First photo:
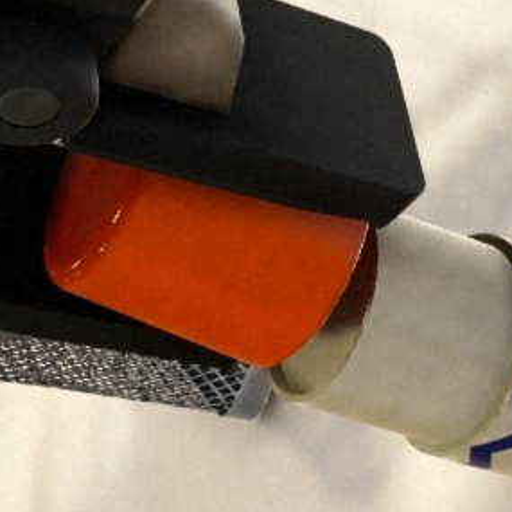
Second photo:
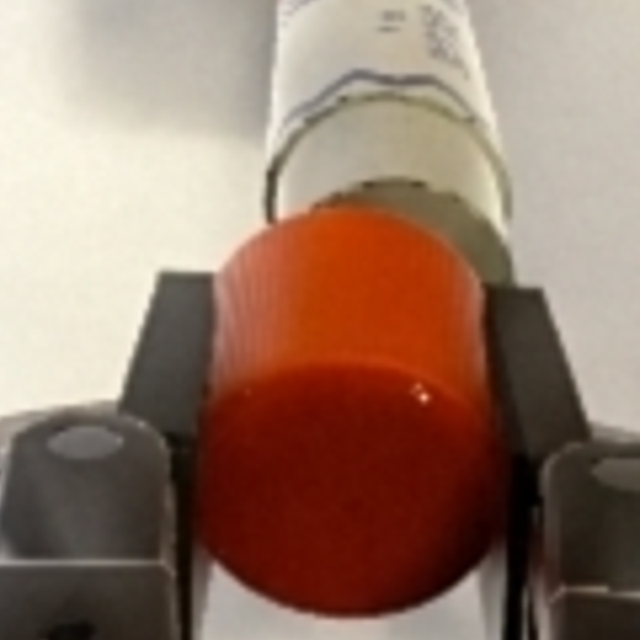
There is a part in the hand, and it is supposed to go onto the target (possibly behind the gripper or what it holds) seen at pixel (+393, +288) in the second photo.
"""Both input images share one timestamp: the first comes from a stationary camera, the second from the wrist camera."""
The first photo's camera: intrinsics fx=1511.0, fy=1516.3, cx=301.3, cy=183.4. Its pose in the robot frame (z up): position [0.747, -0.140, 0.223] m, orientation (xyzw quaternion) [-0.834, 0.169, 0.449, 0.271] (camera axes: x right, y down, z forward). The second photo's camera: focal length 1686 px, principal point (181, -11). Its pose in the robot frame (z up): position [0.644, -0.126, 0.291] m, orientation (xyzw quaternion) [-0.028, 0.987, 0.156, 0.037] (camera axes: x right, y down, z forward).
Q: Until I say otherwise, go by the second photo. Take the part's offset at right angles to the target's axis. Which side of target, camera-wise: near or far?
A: Far.
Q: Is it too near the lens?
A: No
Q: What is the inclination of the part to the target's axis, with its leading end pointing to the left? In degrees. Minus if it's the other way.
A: -1
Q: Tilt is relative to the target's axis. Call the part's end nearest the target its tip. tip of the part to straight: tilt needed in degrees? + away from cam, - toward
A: +5°
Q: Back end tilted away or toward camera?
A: away
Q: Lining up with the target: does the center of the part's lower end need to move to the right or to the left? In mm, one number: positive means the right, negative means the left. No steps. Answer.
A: 4.7
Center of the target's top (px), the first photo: (316, 297)
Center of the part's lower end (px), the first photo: (302, 248)
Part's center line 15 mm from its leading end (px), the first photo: (181, 196)
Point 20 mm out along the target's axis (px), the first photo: (155, 246)
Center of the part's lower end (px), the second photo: (345, 329)
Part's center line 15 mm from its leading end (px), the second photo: (344, 429)
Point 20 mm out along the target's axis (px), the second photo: (401, 399)
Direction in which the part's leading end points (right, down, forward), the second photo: [0.10, -0.39, 0.92]
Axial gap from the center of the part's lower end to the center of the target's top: 4.7 mm
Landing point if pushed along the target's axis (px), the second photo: (345, 305)
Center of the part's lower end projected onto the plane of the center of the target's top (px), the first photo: (338, 260)
